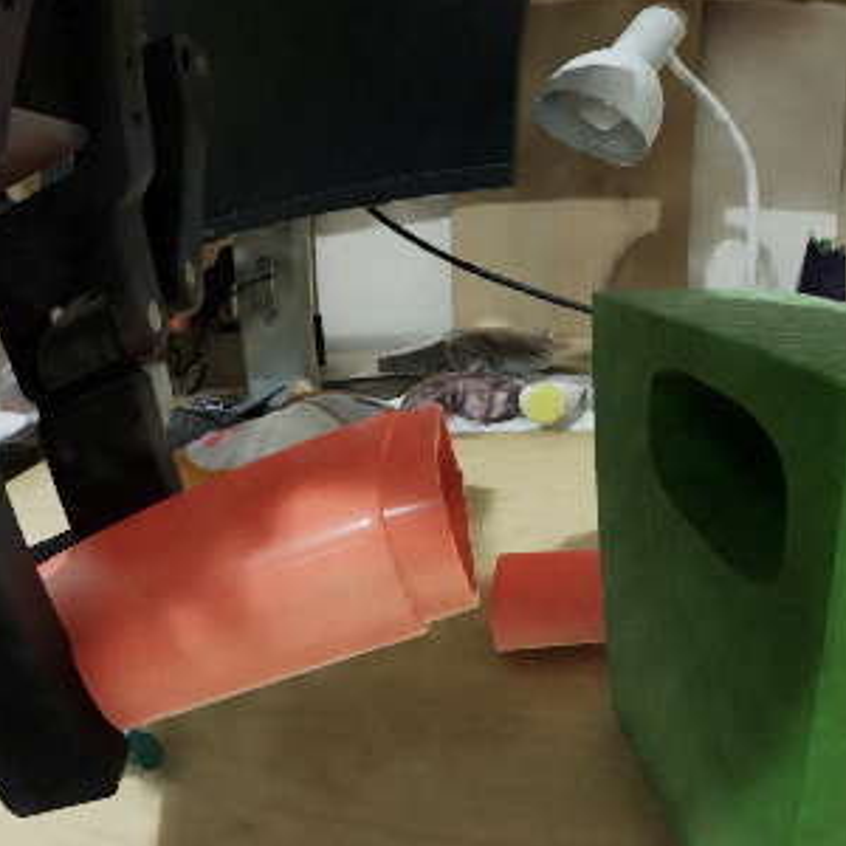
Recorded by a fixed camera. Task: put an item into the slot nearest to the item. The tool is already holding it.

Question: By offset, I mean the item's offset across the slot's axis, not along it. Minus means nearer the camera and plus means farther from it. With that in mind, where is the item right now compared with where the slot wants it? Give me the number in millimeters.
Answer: +7.1 mm
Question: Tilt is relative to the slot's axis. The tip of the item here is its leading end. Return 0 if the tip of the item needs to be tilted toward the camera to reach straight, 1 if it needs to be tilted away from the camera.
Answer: 1
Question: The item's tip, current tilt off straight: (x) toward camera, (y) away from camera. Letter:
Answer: x
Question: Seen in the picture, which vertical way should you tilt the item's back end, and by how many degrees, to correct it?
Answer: Up, 8°
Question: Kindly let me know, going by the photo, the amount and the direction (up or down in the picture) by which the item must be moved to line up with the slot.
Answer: Down, 0.8 mm
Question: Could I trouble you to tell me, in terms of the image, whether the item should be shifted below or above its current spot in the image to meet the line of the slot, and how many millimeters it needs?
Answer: Below, 0.8 mm
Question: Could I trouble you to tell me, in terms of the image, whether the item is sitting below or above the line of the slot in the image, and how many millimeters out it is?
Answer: Above, 0.8 mm
